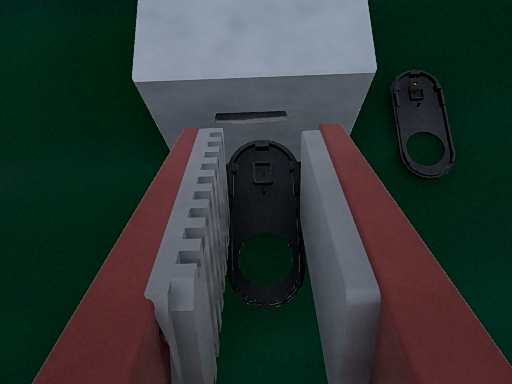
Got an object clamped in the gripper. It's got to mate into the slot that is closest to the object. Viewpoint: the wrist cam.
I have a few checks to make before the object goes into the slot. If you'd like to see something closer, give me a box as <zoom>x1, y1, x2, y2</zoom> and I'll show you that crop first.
<zoom>120, 30, 410, 320</zoom>
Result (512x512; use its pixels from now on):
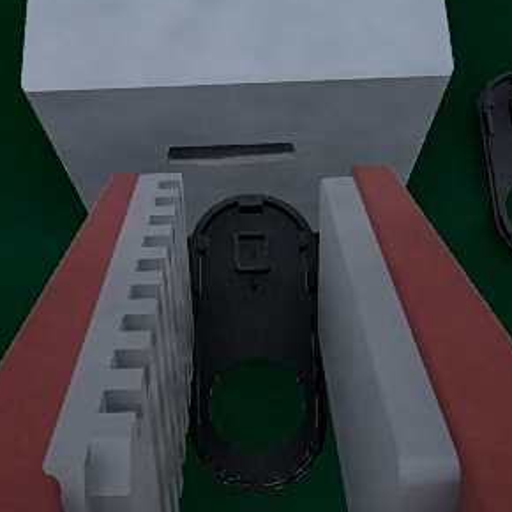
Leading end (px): (250, 193)
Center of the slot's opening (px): (231, 155)
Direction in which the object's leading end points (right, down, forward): [-0.02, -0.95, 0.31]
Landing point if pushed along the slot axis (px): (248, 140)
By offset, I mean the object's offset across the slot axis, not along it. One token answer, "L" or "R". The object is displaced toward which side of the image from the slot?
R
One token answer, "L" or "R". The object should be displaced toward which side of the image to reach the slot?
L
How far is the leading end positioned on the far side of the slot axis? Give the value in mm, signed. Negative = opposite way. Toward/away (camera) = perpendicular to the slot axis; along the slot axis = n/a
-3
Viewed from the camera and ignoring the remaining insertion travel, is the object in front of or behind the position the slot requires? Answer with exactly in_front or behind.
in_front
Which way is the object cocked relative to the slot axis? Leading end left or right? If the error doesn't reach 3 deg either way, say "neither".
neither
